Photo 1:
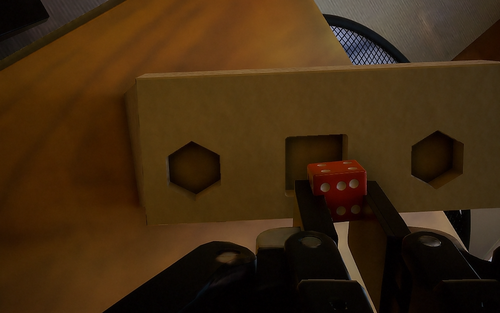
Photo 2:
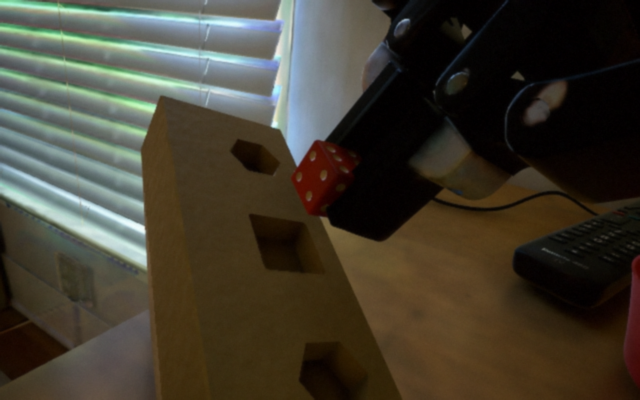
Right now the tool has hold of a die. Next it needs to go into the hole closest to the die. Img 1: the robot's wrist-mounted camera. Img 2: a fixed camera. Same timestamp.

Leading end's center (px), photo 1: (332, 184)
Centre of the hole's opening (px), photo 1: (316, 165)
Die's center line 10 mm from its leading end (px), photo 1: (338, 193)
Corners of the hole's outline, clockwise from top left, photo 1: (283, 136), (348, 133), (348, 193), (285, 197)
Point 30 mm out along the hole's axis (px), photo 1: (333, 189)
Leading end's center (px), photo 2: (319, 200)
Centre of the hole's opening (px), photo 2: (287, 243)
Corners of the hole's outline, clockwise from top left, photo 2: (248, 213), (305, 221), (327, 274), (265, 270)
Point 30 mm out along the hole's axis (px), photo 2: (341, 165)
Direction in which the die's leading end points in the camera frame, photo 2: [-0.48, 0.71, 0.51]
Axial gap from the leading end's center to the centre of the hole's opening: 16.2 mm
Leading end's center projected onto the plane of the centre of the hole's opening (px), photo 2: (292, 239)
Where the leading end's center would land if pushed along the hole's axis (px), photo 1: (322, 172)
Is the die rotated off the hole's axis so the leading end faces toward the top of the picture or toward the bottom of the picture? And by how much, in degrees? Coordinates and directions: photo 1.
Down, 0.6°
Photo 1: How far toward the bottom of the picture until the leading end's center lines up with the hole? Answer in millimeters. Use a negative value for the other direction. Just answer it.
-2.2
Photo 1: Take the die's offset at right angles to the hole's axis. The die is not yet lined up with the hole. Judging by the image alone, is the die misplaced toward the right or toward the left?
Toward the right
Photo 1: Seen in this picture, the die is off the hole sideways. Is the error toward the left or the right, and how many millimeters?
Toward the right, 2.1 mm
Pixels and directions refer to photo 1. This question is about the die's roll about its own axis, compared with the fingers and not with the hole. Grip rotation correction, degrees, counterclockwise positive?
-5.5°
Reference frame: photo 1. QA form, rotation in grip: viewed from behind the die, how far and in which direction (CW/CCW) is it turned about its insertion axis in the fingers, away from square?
5.5° CCW
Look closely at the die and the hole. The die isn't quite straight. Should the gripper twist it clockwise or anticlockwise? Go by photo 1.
clockwise
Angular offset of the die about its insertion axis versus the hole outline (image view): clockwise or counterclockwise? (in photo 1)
counterclockwise
